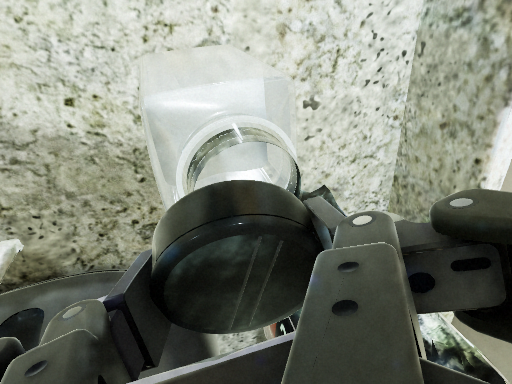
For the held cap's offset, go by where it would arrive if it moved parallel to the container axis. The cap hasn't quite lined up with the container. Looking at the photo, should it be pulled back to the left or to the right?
It should be pulled back to the right.

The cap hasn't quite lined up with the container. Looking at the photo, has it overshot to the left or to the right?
It has overshot to the left.

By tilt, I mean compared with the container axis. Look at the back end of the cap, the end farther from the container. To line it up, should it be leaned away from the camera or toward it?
Toward it

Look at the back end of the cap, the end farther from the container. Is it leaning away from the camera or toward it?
Away

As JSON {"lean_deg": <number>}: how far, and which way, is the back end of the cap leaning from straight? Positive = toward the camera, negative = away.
{"lean_deg": -6}

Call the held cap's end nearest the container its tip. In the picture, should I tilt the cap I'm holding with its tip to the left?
Yes
